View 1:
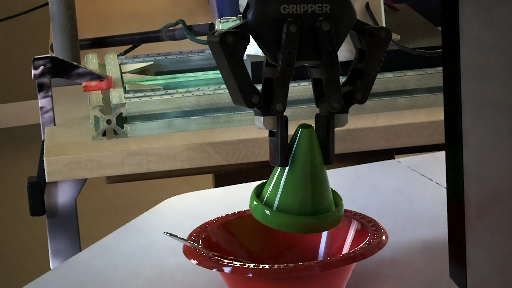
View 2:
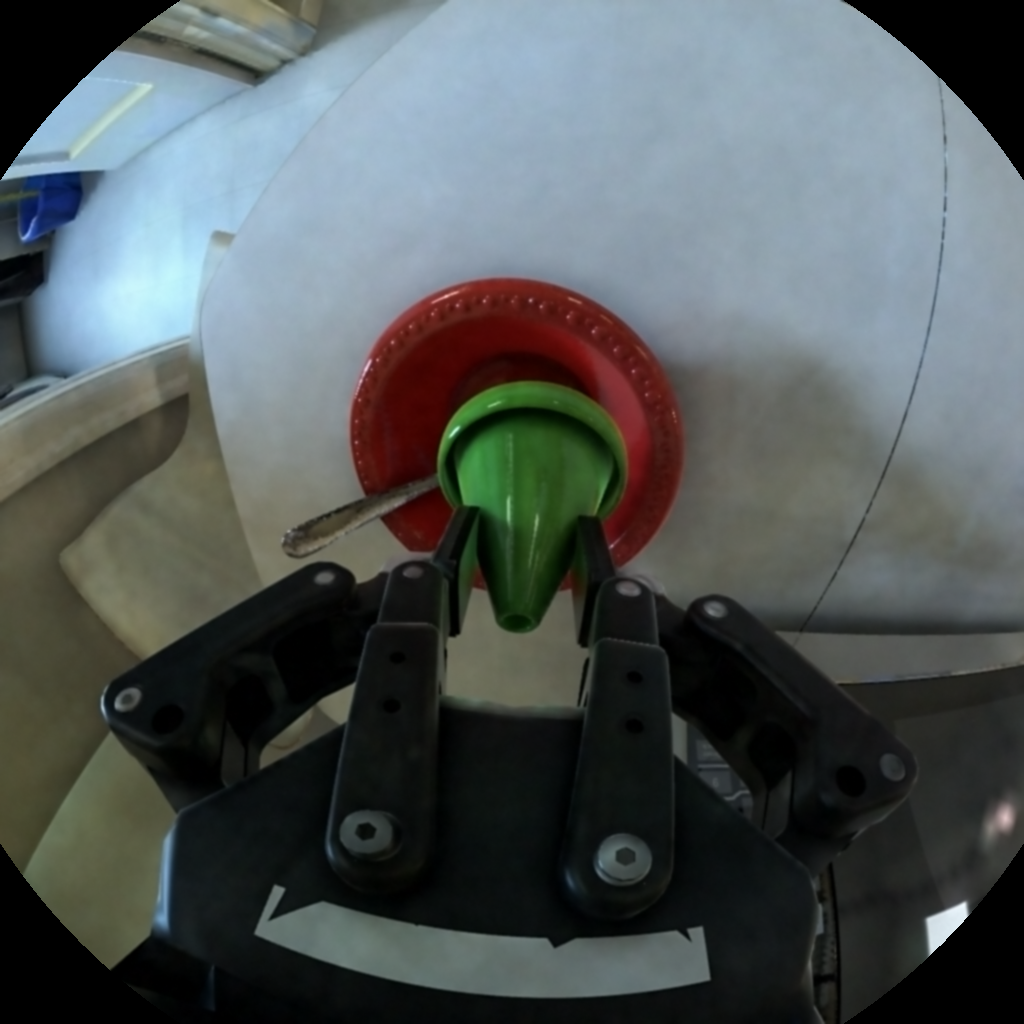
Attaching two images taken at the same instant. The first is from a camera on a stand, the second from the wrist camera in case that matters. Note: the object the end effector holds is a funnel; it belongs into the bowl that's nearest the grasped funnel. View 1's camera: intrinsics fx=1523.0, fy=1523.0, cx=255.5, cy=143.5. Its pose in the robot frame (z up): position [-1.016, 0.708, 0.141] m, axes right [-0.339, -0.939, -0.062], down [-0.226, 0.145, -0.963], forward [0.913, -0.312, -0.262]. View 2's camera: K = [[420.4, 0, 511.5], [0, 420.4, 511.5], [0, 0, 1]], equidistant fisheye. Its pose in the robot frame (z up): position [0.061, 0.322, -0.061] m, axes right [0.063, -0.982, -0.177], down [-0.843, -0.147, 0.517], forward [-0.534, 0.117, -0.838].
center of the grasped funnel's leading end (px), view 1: (295,212)
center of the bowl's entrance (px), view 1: (284,234)
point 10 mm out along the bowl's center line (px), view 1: (283,221)
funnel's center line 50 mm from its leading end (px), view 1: (303,151)
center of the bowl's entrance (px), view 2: (503,467)
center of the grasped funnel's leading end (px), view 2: (533,462)
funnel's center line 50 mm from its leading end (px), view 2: (524,566)
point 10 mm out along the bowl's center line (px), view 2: (498,477)
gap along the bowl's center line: 12 mm
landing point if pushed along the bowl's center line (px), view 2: (537,450)
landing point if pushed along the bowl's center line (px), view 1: (296,227)
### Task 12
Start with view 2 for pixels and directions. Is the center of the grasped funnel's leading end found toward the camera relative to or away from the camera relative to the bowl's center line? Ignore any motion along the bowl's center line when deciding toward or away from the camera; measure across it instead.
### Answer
toward
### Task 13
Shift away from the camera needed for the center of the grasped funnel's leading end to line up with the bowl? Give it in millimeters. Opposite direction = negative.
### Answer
13
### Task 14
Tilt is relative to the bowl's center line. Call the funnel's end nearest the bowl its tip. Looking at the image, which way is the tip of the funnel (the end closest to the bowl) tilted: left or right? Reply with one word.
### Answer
left
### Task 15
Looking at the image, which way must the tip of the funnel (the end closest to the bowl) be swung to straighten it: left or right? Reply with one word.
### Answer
right
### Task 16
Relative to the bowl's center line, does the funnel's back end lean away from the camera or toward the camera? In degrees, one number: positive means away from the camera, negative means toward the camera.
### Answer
10
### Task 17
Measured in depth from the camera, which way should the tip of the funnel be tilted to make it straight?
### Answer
Away from the camera
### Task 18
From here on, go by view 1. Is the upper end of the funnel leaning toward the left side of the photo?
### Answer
No
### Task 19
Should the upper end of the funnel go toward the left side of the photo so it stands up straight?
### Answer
Yes
